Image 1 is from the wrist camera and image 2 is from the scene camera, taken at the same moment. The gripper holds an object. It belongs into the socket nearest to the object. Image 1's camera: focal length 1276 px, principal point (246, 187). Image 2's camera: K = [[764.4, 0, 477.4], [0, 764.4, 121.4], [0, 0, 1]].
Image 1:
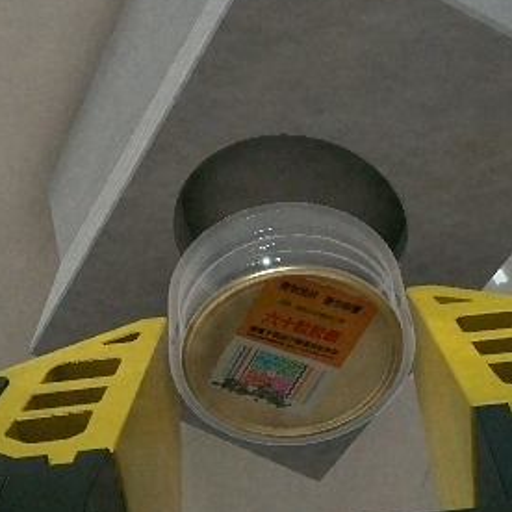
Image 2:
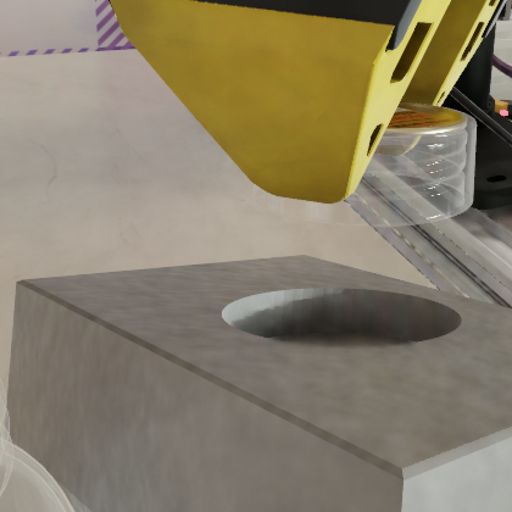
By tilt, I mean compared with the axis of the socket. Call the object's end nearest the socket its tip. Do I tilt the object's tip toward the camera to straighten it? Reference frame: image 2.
Yes.
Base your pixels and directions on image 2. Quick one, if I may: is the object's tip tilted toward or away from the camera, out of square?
Away
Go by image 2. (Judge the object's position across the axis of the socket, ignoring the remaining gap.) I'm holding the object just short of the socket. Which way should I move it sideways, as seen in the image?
Left.
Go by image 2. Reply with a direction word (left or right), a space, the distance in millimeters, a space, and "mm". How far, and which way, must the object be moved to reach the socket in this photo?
left 2.1 mm
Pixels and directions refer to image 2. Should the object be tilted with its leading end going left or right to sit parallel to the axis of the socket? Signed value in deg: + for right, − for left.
-2.0
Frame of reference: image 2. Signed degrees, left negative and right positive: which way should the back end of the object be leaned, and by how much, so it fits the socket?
+2.0°
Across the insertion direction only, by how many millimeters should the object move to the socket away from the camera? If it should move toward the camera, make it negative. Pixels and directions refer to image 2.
+2.1 mm
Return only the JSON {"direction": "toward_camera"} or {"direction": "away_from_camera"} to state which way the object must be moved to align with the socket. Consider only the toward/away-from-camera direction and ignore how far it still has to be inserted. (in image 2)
{"direction": "away_from_camera"}
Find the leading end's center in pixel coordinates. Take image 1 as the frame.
(285, 298)
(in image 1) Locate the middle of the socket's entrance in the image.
(289, 233)
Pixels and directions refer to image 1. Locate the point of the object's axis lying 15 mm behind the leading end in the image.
(293, 358)
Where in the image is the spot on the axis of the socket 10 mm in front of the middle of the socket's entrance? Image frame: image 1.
(284, 268)
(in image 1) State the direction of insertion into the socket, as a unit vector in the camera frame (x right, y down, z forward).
[0.11, -0.57, 0.82]
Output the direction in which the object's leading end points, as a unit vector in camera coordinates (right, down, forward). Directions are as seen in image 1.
[-0.06, -0.54, 0.84]
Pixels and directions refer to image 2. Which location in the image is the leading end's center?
(365, 195)
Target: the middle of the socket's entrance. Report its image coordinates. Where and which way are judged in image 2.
(344, 312)
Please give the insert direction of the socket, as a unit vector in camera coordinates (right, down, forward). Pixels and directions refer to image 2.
[-0.07, 1.00, -0.02]
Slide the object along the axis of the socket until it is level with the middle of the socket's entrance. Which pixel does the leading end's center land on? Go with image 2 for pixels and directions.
(356, 316)
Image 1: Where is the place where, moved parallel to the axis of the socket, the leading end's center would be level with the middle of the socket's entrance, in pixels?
(295, 221)
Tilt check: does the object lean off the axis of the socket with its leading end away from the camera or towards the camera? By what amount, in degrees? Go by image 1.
away, 2.7°
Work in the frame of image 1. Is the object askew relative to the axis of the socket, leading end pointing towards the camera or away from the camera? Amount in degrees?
away, 2.7°
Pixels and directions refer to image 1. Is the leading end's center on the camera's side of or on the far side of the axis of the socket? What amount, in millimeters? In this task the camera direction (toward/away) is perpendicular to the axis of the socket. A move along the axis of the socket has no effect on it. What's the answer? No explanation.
camera's side, 2.9 mm
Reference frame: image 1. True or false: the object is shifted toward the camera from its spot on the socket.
True
